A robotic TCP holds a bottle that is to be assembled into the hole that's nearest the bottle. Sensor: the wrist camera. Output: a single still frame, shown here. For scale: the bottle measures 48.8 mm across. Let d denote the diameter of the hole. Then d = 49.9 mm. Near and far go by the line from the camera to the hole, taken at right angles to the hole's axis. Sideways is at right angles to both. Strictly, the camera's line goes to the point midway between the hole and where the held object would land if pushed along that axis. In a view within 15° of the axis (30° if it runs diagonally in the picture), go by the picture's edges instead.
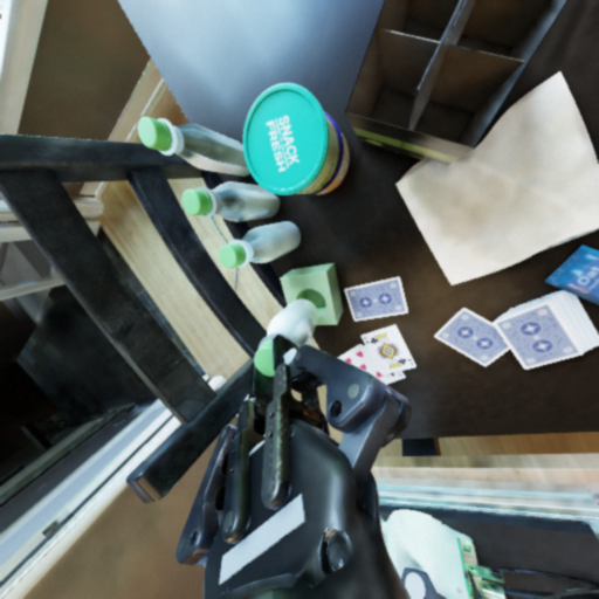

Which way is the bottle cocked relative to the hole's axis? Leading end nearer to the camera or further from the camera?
Further
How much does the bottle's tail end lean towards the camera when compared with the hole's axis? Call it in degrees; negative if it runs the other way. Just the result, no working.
+18.8
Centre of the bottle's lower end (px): [302, 315]
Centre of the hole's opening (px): [310, 303]
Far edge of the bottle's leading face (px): [292, 327]
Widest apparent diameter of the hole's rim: 32 px
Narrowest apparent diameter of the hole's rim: 27 px
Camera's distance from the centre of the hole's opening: 35.1 cm
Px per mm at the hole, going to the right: 0.6
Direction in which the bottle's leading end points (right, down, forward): [0.17, -0.15, 0.97]
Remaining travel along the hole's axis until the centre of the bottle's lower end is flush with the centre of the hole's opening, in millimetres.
Can't tell exactly at this size: roughly 19 to 55 mm. A closer look would help.
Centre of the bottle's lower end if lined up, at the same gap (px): [304, 312]
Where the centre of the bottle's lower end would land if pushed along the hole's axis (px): [308, 306]
